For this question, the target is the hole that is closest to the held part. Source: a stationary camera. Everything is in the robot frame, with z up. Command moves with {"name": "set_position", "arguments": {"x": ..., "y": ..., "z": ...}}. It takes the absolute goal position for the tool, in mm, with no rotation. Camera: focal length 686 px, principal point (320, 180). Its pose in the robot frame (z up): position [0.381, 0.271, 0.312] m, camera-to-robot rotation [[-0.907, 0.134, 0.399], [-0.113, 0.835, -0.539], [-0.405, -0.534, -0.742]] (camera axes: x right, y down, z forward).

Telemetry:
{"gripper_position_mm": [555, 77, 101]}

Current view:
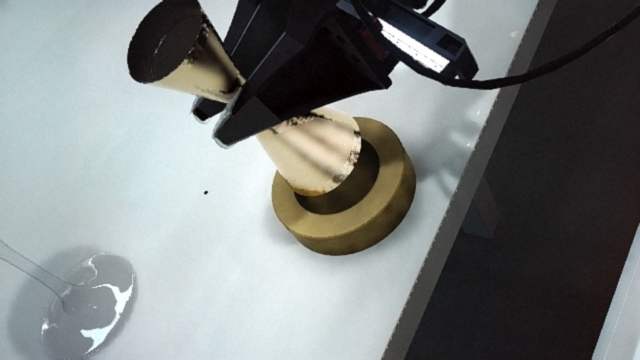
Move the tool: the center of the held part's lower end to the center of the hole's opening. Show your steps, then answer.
Now at [555, 77, 101]
Move by [-3, 5, -15]
x: 555 - 3 = 552
y: 77 + 5 = 82
z: 101 - 15 = 86
Answer: {"name": "set_position", "arguments": {"x": 552, "y": 82, "z": 86}}
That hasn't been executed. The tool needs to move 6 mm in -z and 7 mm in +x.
{"name": "set_position", "arguments": {"x": 562, "y": 77, "z": 95}}
